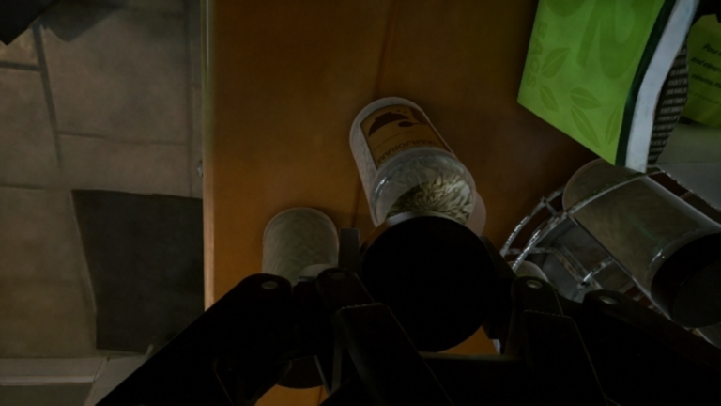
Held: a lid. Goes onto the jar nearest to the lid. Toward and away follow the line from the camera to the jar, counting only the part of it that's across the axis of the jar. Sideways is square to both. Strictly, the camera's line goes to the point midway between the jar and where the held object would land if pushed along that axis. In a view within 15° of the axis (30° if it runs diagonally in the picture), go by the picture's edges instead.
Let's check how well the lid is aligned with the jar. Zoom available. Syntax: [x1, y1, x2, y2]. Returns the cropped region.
[270, 100, 510, 340]
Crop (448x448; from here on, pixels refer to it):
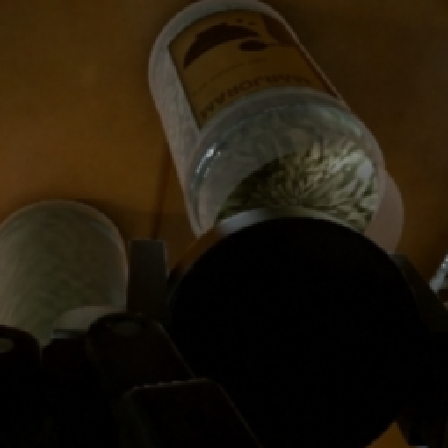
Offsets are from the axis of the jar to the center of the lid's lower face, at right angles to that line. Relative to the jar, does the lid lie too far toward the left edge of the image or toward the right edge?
It lies too far toward the left edge.
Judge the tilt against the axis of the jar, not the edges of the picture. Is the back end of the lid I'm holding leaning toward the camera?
Yes.
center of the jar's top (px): (293, 206)
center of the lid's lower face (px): (278, 327)
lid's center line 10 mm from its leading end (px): (290, 344)
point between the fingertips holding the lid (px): (261, 286)
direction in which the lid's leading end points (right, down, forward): [-0.07, -0.13, 0.99]
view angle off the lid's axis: 20°
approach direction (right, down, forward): [-0.14, -0.52, 0.84]
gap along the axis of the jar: 32.2 mm
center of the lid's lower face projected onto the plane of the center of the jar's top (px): (240, 229)
